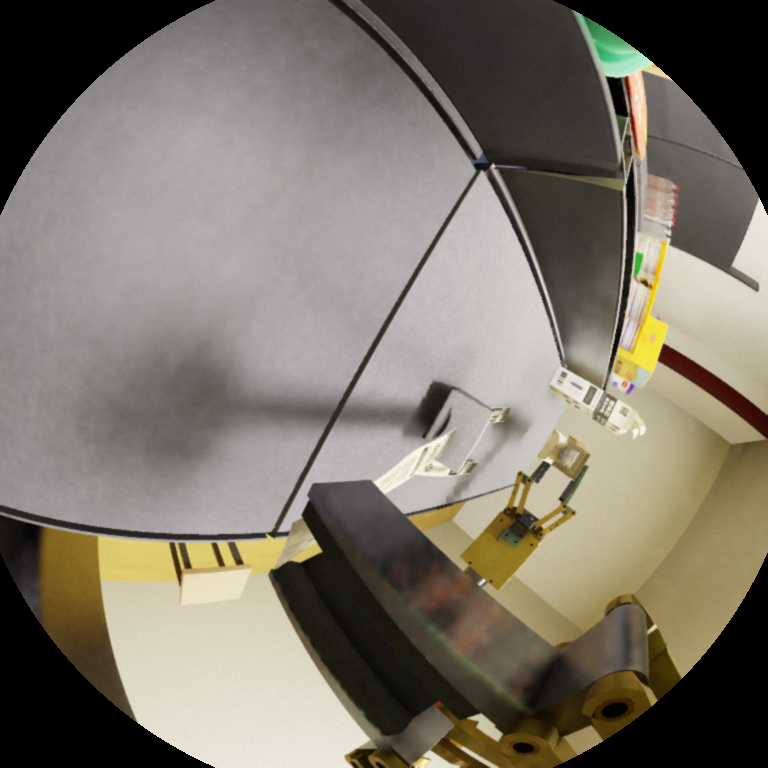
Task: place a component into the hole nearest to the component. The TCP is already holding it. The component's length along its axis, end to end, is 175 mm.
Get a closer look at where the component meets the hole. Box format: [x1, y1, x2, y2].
[400, 390, 500, 490]
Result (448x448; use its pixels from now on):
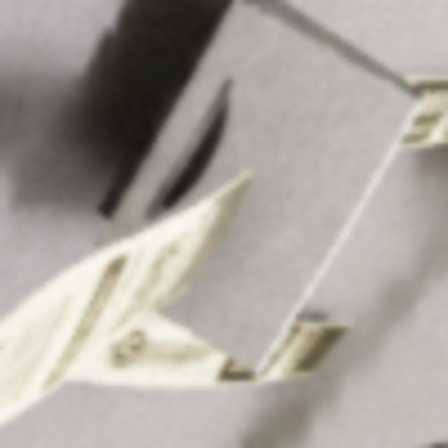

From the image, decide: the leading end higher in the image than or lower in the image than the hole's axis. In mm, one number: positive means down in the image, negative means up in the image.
12.7

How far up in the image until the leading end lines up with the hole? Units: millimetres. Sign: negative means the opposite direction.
12.7

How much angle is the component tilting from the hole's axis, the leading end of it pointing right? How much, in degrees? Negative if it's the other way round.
6

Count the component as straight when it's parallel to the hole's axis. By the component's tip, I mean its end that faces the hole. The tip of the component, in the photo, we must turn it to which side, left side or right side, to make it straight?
left

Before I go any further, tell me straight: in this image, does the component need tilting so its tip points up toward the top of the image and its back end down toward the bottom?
No

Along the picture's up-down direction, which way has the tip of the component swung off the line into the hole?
Upward
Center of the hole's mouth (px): (197, 155)
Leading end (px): (224, 229)
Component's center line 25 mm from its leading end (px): (183, 260)

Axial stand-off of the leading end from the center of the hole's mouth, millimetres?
Can't tell exactly when looking along the axis: roughly 0 to 24 mm. A look from the side would settle it.
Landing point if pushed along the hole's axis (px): (230, 223)
